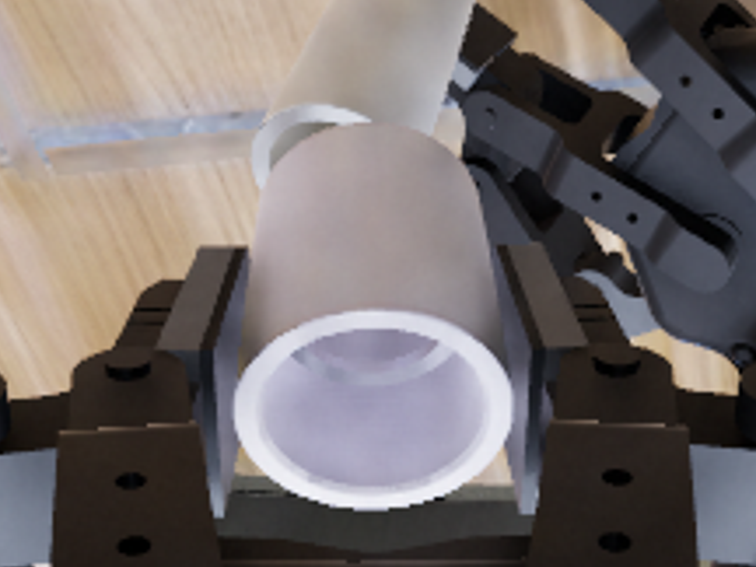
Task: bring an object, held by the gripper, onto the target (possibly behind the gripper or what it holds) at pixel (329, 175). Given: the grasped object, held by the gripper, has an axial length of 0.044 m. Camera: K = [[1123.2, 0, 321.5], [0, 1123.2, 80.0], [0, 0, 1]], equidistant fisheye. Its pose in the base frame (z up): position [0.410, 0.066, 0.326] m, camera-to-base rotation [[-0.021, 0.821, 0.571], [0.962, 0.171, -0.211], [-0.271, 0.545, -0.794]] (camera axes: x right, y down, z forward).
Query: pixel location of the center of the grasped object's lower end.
(369, 217)

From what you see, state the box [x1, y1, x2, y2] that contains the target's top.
[249, 106, 410, 238]

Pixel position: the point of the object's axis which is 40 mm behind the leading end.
(373, 397)

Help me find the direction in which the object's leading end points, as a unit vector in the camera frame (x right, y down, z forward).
[0.02, -0.45, 0.89]

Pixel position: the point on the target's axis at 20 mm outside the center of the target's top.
(293, 258)

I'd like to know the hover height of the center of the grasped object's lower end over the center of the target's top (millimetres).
9.1 mm

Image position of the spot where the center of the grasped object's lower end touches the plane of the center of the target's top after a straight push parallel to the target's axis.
(382, 181)

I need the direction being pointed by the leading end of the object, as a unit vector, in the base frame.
[0.14, -0.24, -0.96]

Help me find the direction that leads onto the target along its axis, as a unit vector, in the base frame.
[0.00, 0.00, -1.00]

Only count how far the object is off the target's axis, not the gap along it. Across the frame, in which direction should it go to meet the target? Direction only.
left

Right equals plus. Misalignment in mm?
8.3 mm

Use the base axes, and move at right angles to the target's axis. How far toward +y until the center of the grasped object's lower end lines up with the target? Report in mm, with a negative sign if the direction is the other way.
-8.8

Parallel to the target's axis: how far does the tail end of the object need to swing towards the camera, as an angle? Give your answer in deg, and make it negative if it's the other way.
-12

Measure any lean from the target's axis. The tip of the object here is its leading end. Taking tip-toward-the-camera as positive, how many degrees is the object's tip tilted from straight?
-12 degrees

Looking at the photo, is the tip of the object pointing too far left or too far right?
It's pointing too far left.

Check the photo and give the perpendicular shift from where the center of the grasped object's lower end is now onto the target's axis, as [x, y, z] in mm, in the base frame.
[0.9, -8.8, 0.0]

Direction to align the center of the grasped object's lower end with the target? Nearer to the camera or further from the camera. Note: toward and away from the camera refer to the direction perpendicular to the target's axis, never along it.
Further
